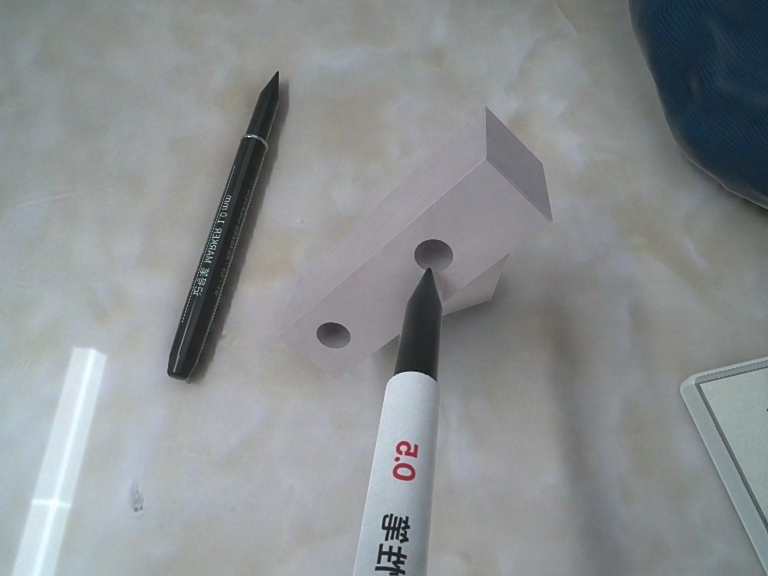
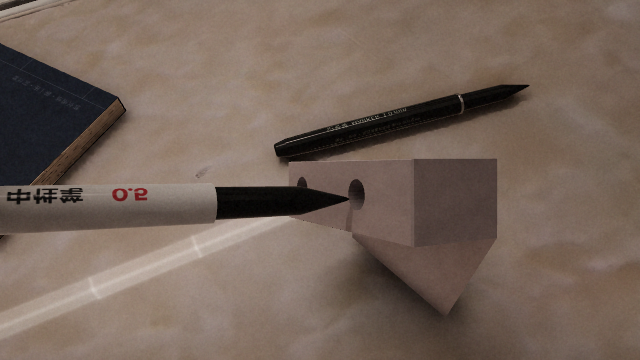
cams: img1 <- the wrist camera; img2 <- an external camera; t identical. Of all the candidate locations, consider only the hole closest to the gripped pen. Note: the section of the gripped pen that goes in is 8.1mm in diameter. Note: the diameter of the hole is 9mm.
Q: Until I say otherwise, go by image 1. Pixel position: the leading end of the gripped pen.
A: (429, 267)
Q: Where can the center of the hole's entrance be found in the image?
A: (433, 255)
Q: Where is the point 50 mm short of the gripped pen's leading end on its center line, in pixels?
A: (408, 434)
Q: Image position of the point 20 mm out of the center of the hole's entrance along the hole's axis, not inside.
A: (428, 310)
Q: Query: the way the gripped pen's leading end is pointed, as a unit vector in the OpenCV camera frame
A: [0.13, -0.59, 0.80]
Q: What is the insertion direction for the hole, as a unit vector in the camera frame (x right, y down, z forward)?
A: [0.12, -0.60, 0.79]
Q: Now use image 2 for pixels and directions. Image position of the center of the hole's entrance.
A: (356, 194)
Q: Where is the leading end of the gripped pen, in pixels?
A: (349, 199)
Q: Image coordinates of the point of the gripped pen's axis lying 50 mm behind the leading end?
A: (170, 204)
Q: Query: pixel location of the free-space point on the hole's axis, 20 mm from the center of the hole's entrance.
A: (292, 197)
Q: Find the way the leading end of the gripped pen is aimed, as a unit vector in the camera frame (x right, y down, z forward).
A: [0.89, -0.01, 0.46]
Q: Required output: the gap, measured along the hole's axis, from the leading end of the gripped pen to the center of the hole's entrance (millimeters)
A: 0.7 mm
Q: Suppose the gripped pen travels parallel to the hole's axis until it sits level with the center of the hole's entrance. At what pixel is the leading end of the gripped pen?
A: (351, 198)
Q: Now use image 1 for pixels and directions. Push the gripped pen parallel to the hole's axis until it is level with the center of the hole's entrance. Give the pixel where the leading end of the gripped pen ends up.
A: (429, 265)
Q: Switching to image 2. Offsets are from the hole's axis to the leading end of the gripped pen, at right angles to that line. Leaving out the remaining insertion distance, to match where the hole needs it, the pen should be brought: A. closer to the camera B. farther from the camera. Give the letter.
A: A
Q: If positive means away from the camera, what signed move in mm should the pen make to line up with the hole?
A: -2.8 mm
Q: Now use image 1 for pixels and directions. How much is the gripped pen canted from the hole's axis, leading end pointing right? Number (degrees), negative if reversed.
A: 1
